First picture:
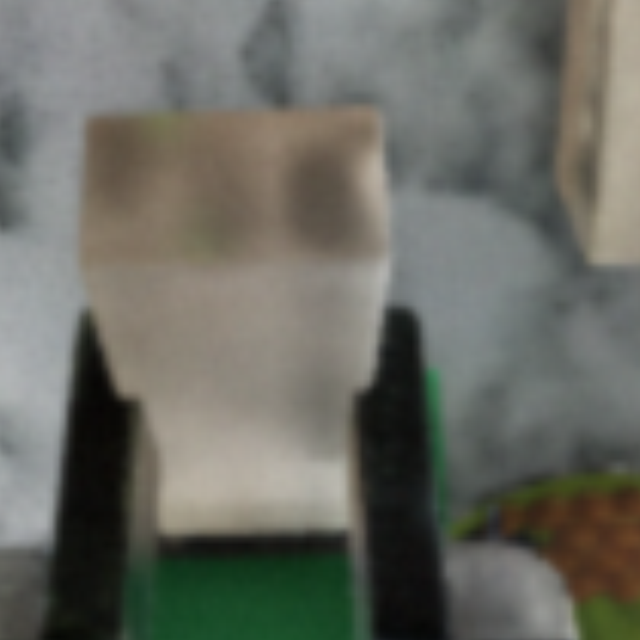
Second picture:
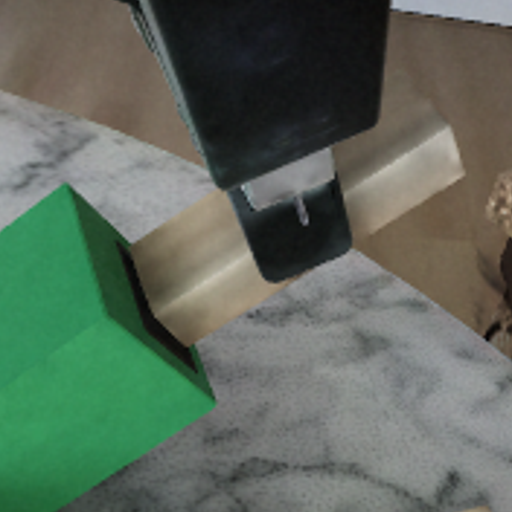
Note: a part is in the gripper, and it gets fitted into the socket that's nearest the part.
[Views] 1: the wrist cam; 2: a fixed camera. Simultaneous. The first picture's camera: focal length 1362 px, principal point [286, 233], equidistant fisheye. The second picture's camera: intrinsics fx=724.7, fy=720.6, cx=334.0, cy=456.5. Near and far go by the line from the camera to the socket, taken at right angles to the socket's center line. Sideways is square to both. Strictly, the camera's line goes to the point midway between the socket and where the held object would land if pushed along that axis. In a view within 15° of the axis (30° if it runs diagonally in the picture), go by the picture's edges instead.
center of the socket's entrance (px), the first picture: [271, 479]
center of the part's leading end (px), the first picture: [253, 480]
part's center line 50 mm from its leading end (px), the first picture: [242, 317]
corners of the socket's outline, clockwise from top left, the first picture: [167, 418], [373, 414], [378, 541], [166, 545]
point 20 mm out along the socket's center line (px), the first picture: [269, 433]
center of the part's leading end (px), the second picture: [156, 297]
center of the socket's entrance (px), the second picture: [156, 306]
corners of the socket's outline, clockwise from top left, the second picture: [120, 248], [164, 290], [192, 364], [147, 326]
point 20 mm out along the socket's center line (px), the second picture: [225, 259]
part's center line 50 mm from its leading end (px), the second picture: [336, 182]
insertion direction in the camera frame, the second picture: [-0.84, 0.52, 0.18]
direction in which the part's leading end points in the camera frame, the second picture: [-0.86, 0.50, 0.14]
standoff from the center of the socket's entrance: 1 mm
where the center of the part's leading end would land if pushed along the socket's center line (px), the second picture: [153, 299]
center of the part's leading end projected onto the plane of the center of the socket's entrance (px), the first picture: [254, 482]

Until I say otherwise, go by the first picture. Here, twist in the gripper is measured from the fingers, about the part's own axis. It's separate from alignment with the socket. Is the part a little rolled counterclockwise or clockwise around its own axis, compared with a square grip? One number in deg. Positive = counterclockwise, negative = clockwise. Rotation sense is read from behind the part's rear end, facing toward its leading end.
1

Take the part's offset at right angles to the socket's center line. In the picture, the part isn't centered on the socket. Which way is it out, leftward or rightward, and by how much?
Leftward, 2 mm

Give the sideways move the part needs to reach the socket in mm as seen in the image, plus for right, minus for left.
+2 mm

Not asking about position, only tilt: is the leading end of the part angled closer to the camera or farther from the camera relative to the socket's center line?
closer

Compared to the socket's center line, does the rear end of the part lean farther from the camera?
yes

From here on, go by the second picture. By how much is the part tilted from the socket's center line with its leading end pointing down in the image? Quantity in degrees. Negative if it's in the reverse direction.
-2

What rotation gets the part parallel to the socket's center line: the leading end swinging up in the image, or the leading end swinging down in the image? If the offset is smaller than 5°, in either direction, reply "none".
none
